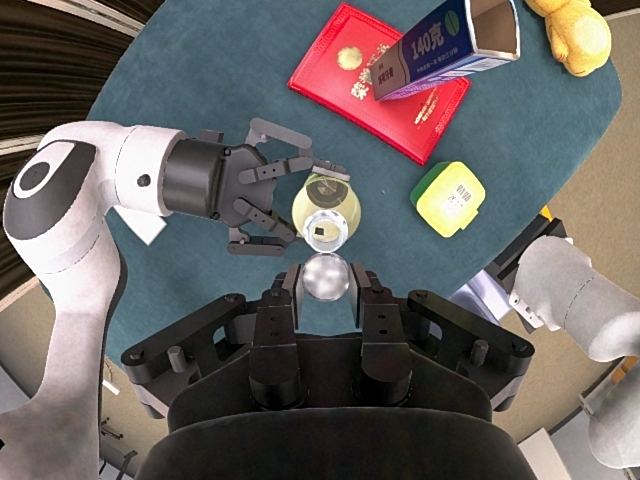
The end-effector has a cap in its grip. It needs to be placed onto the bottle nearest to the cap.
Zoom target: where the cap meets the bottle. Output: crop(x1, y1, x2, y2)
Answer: crop(260, 170, 400, 310)
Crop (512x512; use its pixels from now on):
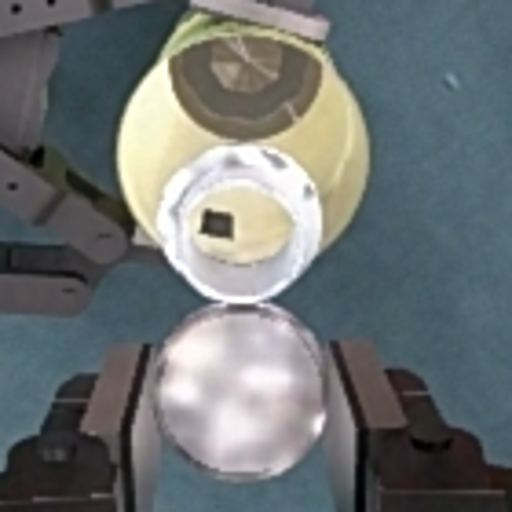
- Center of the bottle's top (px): [239, 243]
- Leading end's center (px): [241, 385]
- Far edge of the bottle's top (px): [239, 305]
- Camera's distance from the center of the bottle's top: 18.9 cm
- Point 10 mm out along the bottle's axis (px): [239, 262]
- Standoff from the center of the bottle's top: 32.2 mm
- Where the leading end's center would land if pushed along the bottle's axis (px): [241, 306]

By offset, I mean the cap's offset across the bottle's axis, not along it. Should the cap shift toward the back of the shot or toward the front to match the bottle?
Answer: Toward the front

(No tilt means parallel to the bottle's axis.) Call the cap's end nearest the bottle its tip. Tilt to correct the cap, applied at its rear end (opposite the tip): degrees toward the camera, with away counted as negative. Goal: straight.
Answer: -22°

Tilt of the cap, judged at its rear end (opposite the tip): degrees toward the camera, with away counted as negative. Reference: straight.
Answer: 22°
